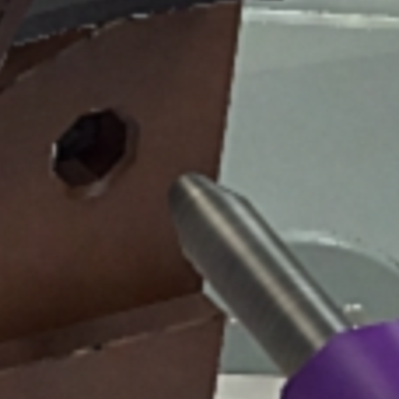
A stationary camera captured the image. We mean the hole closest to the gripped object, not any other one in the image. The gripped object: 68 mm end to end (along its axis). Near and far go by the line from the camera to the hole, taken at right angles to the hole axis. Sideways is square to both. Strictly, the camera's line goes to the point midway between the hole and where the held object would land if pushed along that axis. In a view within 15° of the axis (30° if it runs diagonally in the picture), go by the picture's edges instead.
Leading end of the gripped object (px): (185, 189)
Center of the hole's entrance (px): (94, 152)
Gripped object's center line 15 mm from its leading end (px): (268, 289)
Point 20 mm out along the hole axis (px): (219, 269)
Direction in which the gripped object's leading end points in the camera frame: [-0.41, -0.57, 0.72]
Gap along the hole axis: 11.2 mm
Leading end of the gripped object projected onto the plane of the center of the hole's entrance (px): (115, 125)
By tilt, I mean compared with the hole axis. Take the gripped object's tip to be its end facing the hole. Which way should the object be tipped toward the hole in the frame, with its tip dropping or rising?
dropping
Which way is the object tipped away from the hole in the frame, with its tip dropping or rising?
rising
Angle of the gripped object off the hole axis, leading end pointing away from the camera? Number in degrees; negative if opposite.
1
